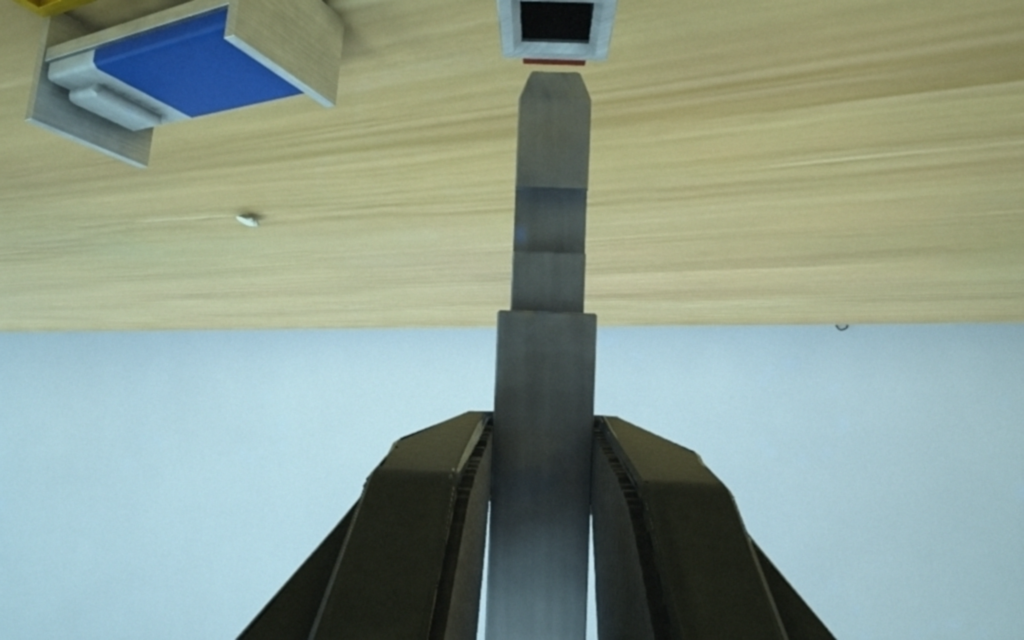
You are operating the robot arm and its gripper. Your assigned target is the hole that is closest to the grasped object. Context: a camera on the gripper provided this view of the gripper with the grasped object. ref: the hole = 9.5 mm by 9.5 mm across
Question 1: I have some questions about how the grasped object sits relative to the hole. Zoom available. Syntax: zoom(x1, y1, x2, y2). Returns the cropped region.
zoom(350, 0, 780, 430)
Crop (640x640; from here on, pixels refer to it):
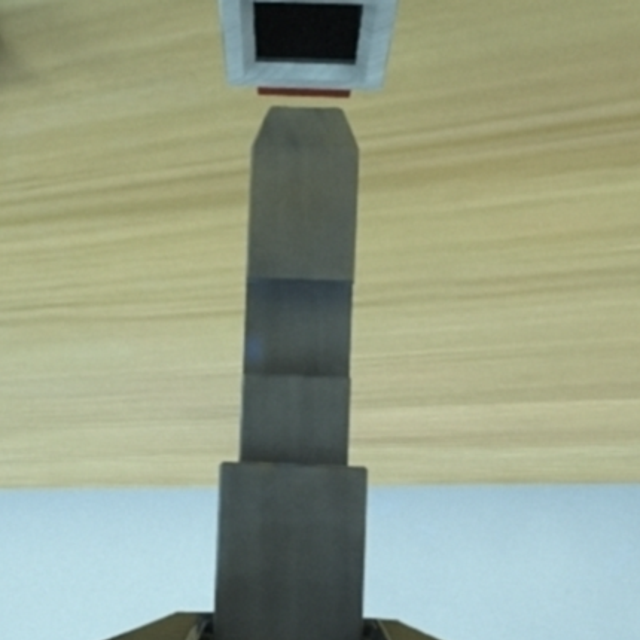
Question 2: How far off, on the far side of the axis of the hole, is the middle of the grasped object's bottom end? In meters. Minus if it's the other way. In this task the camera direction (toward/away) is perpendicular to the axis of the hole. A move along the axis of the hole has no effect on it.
0.0000
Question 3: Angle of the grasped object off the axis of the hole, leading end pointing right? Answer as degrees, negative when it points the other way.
-1
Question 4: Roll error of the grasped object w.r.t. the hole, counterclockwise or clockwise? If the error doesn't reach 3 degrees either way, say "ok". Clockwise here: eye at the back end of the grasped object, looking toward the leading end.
ok
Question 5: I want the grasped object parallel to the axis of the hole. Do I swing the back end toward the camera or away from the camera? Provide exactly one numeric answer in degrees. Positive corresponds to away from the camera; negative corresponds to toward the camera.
-8
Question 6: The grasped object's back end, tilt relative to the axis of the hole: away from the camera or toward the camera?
Away
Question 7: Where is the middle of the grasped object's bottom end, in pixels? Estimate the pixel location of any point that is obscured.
(304, 119)
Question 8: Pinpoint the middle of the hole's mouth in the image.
(306, 42)
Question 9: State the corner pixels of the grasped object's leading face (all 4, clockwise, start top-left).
(263, 101), (349, 104), (343, 136), (263, 134)
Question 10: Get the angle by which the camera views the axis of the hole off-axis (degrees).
57 degrees
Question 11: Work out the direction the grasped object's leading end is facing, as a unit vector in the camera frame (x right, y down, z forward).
[0.04, -1.00, 0.03]
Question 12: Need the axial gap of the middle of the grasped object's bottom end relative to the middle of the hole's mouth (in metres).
0.0073 m
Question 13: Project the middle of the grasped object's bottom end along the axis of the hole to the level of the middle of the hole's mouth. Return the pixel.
(308, 43)
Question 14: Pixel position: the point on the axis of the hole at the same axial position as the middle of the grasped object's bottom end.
(302, 119)
